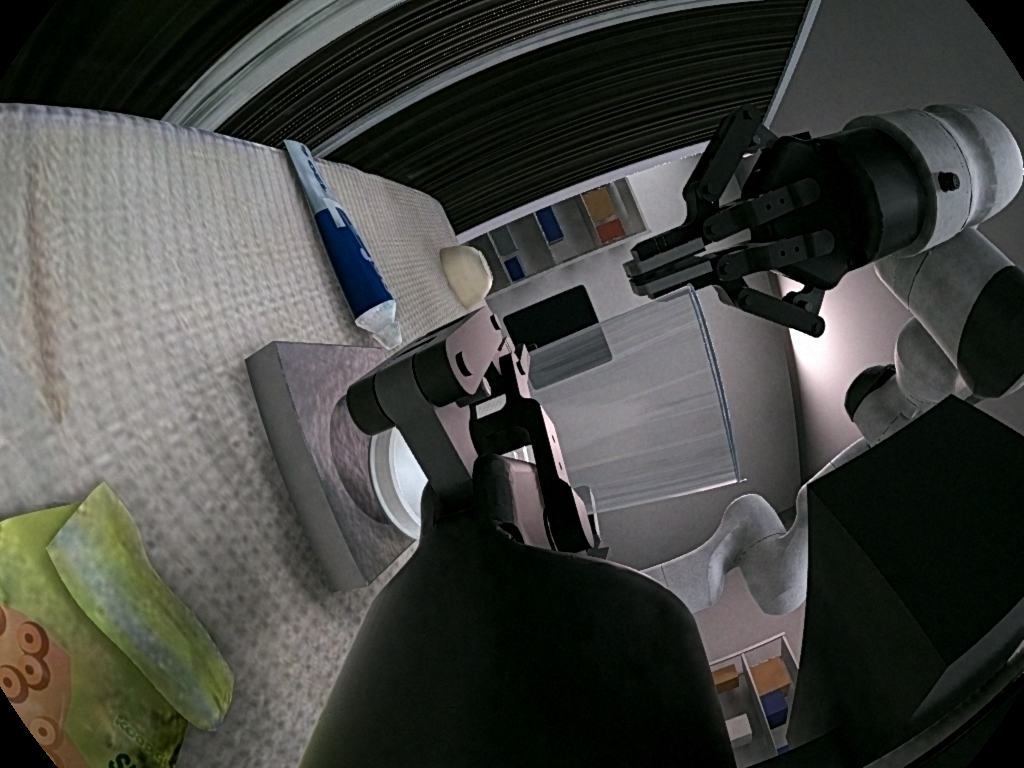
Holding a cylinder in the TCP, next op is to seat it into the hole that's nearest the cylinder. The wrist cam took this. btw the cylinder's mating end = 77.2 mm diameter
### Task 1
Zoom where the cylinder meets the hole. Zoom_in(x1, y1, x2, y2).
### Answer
zoom_in(280, 130, 860, 710)
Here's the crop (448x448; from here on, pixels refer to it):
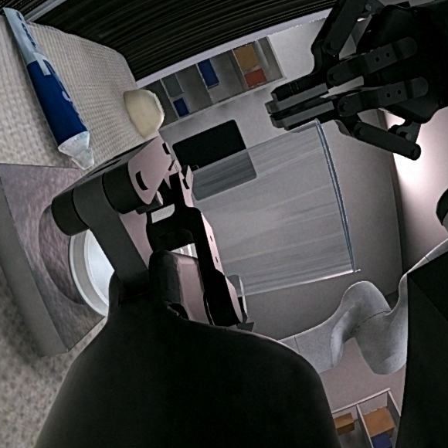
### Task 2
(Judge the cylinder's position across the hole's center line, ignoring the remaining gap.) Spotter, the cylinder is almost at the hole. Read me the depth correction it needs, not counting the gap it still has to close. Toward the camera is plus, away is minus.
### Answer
-7.6 mm
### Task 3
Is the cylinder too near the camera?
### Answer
Yes
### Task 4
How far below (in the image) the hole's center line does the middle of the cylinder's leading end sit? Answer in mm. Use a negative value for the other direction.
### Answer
+15.5
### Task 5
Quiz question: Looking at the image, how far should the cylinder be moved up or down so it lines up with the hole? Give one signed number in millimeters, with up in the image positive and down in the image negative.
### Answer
+15.5 mm
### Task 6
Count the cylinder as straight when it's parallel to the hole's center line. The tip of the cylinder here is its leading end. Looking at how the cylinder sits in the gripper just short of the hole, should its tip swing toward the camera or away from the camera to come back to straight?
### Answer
Its tip should swing 15° toward the camera.
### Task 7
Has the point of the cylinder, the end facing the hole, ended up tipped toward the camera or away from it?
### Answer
Away from it
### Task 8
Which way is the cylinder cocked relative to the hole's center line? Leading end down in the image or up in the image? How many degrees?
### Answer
Up, 4°
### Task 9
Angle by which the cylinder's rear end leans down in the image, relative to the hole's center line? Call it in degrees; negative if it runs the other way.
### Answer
+4
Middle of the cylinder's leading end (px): [110, 262]
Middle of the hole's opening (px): [74, 252]
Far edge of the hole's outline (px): [98, 245]
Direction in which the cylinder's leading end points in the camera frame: [-0.85, 0.28, 0.45]
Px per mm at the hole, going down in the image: 1.3
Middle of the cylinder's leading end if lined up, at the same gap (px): [107, 240]
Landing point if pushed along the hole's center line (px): [76, 273]
